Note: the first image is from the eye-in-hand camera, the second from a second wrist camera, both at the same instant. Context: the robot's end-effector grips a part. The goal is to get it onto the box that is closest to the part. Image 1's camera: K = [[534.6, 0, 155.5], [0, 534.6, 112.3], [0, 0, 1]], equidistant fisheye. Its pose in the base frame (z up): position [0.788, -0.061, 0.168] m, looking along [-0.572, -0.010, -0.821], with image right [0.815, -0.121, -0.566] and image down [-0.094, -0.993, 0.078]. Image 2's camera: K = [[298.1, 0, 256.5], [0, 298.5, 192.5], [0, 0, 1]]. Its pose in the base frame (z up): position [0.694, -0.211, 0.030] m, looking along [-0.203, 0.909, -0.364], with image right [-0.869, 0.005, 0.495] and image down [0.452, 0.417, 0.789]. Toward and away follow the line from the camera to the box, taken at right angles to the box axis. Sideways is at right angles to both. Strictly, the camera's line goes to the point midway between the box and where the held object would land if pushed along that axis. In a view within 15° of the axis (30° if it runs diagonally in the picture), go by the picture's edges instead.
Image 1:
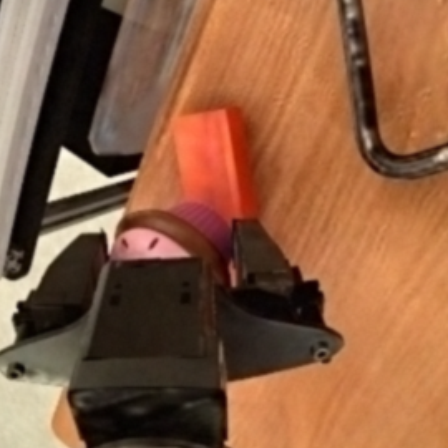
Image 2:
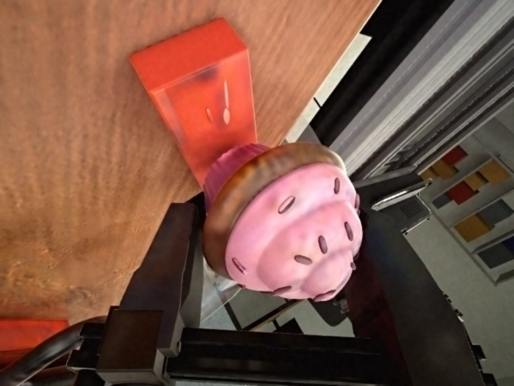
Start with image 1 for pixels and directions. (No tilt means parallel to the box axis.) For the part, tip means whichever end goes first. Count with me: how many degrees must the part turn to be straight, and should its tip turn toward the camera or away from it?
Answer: 13 degrees, away from the camera.
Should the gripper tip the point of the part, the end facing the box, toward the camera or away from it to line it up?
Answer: Away from it
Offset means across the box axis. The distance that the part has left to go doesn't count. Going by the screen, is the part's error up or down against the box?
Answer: The error is down on the screen.
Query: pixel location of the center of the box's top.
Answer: (214, 219)
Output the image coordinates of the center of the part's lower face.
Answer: (203, 231)
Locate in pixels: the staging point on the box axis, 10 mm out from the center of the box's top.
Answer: (202, 224)
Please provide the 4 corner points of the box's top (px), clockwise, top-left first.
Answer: (169, 118), (225, 108), (258, 318), (202, 315)
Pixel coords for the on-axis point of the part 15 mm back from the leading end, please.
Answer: (184, 252)
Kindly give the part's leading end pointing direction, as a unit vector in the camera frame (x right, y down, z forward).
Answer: [0.55, -0.41, 0.72]
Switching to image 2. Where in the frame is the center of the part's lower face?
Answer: (239, 179)
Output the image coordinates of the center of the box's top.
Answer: (227, 160)
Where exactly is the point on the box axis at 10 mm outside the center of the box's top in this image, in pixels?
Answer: (239, 180)
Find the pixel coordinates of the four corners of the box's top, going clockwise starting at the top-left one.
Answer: (147, 93), (249, 46), (263, 190), (216, 216)
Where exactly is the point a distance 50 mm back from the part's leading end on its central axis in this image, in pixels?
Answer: (334, 282)
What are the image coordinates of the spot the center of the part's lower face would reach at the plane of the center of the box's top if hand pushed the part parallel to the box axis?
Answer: (226, 157)
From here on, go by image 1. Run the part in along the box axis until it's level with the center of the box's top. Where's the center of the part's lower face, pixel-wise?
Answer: (215, 224)
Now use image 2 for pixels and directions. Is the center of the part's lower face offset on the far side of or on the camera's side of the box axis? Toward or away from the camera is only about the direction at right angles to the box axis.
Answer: camera's side
